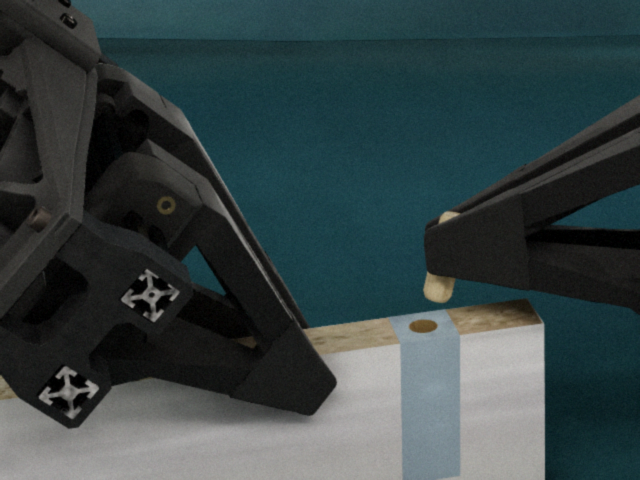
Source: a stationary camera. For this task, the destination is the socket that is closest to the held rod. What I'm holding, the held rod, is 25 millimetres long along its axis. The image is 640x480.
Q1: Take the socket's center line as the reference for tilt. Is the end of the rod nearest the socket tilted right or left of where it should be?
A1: left
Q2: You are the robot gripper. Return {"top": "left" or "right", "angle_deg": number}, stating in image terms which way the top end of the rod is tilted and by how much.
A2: {"top": "right", "angle_deg": 15}
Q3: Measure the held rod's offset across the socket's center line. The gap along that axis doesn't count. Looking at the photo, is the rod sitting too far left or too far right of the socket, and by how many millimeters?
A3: Too far right, 4.0 mm
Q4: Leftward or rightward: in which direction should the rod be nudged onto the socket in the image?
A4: Leftward
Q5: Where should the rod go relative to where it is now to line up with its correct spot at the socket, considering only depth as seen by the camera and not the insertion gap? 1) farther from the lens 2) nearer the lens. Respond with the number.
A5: 2
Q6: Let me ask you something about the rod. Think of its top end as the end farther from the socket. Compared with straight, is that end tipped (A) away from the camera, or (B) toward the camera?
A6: A
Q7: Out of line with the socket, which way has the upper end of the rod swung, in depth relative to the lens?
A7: Away from the lens
